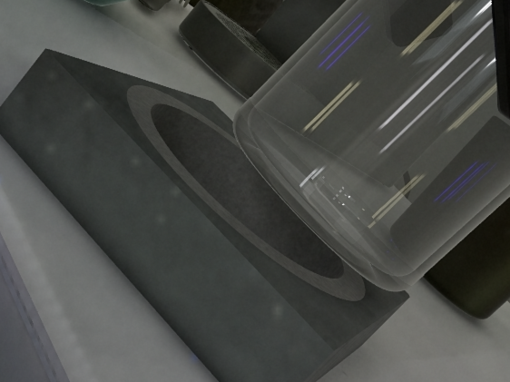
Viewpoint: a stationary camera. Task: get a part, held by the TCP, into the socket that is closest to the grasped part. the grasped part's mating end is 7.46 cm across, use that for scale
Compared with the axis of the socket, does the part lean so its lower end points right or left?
left
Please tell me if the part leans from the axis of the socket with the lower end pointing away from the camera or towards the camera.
towards
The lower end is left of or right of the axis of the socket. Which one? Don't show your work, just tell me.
right
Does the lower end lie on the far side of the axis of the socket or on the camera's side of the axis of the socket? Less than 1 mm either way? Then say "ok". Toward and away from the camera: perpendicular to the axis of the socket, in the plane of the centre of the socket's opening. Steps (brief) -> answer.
Lower end at (309, 210), socket at (249, 187)
Gap along the axis ≈ 5.9 mm
Pushed straight in, it lands at (296, 223)
Its miss has a component of 4.8 px away from the camera
Scale that way ≈ 0.7 px/mm
Offset = 4.8 / 0.7 = 6.9 mm
=> far side
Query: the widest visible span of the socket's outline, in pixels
254
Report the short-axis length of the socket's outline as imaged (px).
55
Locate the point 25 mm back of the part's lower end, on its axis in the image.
(368, 152)
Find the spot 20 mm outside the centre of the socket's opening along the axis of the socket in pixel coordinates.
(293, 138)
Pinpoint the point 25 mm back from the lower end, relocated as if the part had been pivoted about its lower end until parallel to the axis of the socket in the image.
(365, 149)
